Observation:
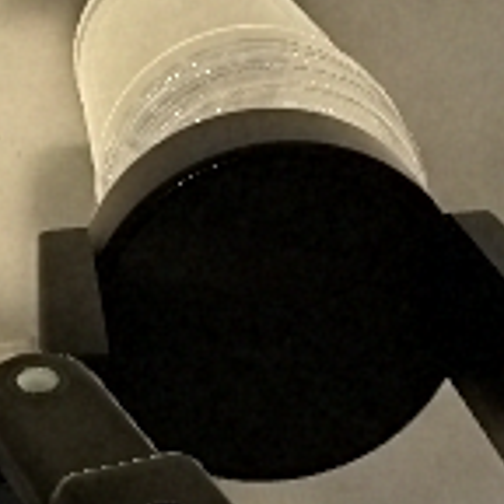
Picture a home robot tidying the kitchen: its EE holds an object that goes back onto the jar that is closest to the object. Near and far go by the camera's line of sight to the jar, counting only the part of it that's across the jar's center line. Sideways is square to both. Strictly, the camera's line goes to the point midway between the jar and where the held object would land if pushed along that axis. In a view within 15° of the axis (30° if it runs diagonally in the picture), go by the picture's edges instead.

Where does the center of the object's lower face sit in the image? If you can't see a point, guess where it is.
[258, 277]

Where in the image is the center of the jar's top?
[278, 235]

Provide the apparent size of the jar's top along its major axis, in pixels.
310

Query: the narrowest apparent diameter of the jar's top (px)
277

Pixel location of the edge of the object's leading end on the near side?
[185, 125]

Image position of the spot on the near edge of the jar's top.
[217, 102]

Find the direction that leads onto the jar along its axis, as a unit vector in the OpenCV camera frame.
[-0.04, -0.34, 0.94]

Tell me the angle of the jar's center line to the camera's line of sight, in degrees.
25.9

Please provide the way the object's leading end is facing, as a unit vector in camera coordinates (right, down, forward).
[-0.05, -0.38, 0.92]

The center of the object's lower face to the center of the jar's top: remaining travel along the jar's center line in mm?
4.4 mm

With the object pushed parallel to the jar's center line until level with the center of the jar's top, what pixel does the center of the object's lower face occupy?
[252, 264]

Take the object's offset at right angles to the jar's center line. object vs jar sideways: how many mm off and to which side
5.0 mm, left

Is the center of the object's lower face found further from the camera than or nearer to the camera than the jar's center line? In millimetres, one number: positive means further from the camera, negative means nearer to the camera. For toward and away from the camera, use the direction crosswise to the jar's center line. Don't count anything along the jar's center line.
+2.4

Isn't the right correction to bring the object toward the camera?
Yes
